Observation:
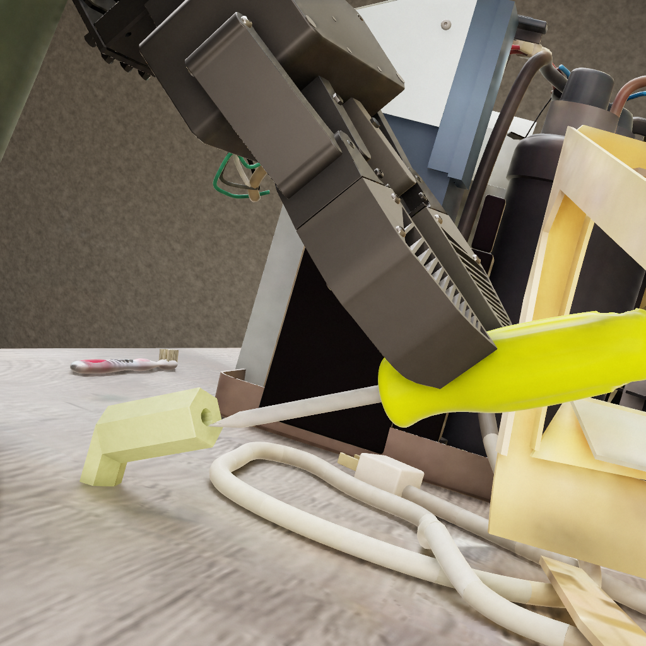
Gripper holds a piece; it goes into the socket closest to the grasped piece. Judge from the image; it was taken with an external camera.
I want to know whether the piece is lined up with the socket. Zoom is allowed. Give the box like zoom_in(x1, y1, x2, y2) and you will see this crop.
zoom_in(180, 360, 290, 470)
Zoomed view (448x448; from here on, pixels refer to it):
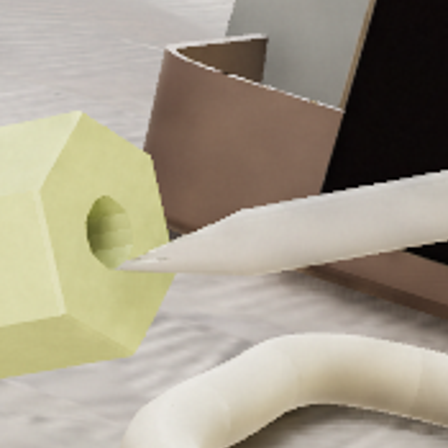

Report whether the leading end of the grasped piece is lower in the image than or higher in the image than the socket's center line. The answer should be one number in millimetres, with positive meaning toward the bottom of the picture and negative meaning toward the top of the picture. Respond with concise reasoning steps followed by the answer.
Leading end at (131, 265), socket at (109, 232)
Gap along the axis ≈ 1.5 mm
Pushed straight in, it lands at (117, 267)
Its miss has a component of 36.0 px toward the bottom of the picture
Scale that way ≈ 11.43 px/mm
Offset = 36.0 / 11.43 = 3.1 mm
Answer: 3.1

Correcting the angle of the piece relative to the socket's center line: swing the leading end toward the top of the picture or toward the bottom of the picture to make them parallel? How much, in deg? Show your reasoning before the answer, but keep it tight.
Leading end at (131, 265)
20 mm back along its center line: (325, 228)
If it were straight, that would be at (325, 229)
The difference has a component of 1.3 px toward the top of the picture
At about 11.72 px/mm, that's 1.3 / 11.72 = 0.1 mm
Its tail end leans asin(0.1 / 20) = 0° that way
Answer: 0°

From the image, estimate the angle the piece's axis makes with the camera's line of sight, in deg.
58°

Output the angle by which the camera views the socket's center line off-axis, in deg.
57°

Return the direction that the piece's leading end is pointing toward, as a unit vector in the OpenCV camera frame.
[-0.88, 0.20, 0.43]
